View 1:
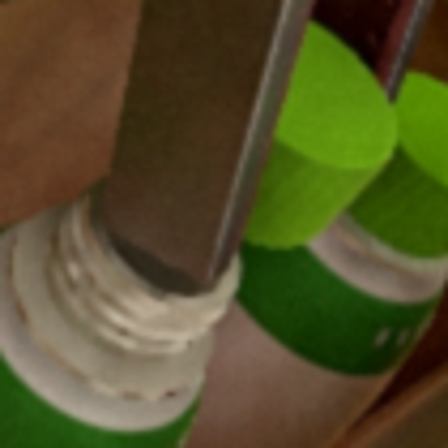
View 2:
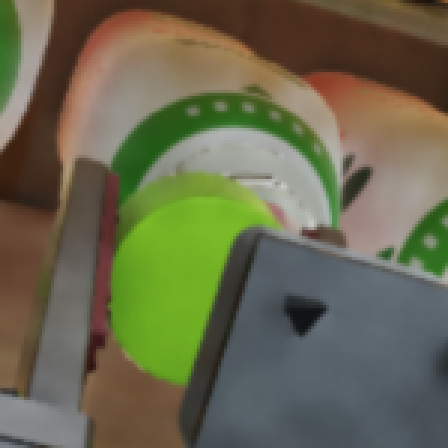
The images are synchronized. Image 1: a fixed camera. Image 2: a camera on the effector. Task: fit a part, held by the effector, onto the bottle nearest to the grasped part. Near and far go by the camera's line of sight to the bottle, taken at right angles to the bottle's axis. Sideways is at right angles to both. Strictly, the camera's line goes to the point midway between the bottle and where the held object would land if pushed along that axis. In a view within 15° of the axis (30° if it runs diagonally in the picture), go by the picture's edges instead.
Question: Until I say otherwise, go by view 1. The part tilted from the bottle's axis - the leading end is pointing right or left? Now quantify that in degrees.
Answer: 0°
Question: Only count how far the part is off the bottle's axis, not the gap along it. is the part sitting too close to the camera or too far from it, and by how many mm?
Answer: too far from the camera, 11.1 mm
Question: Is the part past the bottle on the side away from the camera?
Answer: Yes
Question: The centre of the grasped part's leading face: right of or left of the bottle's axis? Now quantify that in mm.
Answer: 0.4 mm right
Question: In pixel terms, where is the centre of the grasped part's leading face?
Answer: [235, 158]
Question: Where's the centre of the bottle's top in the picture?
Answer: [165, 235]
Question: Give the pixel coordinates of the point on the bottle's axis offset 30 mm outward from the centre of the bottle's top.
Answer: [289, 91]
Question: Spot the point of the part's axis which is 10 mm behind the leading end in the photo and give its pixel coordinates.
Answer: [276, 110]
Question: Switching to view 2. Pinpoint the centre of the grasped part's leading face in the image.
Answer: [192, 264]
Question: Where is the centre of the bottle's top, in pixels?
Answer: [248, 257]
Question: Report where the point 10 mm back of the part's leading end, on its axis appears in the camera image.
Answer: [199, 281]
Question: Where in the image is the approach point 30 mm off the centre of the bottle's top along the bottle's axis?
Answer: [279, 308]
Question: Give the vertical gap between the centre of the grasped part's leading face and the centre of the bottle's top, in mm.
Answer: 9.9
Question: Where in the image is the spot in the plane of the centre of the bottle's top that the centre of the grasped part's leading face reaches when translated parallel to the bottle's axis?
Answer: [186, 249]
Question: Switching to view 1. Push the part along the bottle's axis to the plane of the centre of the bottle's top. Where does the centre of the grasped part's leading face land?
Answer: [198, 201]
